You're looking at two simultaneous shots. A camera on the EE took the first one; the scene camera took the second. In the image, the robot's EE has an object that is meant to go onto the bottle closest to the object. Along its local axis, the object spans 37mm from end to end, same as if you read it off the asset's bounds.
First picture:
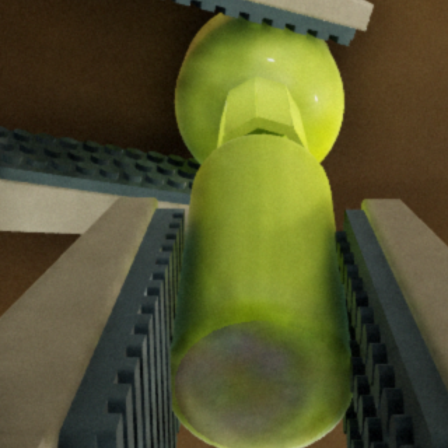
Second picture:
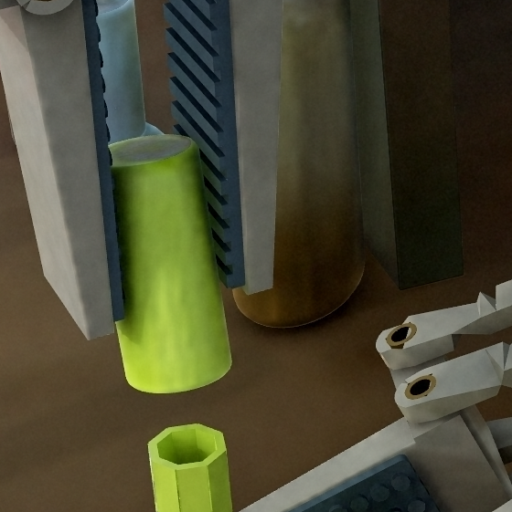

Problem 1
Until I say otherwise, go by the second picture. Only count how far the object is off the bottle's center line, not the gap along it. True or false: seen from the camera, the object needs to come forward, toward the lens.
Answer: True

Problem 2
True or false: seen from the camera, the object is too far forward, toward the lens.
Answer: False

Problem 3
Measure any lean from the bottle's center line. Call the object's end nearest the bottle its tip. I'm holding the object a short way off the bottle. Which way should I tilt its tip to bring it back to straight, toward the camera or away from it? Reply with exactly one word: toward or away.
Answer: away

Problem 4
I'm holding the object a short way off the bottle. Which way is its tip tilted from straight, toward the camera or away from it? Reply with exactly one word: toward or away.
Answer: toward

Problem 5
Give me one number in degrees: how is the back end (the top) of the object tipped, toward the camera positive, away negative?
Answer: -12°

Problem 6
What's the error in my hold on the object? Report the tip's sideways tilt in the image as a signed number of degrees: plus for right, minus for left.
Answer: 3°

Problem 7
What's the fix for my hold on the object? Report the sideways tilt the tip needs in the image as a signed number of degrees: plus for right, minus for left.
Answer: -3°

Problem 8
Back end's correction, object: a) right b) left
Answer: a
